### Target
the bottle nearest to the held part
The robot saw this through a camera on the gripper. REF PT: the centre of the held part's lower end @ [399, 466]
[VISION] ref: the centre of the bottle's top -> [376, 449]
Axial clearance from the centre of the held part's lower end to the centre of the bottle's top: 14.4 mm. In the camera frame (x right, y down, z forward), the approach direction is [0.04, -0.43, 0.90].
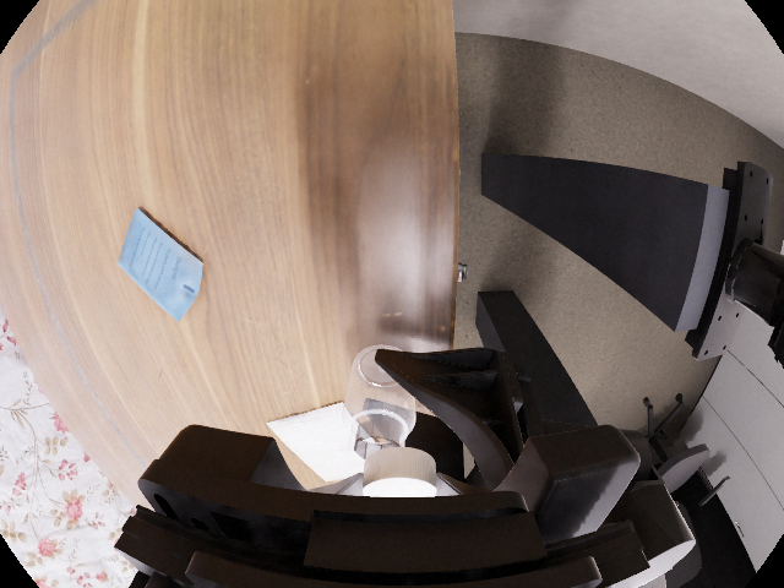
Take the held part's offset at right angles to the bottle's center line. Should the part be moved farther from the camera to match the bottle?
Yes
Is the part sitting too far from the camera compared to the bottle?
No
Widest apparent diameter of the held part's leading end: 71 px
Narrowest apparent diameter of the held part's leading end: 36 px
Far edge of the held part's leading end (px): [397, 482]
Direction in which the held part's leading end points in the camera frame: [0.02, -0.45, 0.89]
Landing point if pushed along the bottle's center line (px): [400, 445]
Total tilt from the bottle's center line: 1.9°
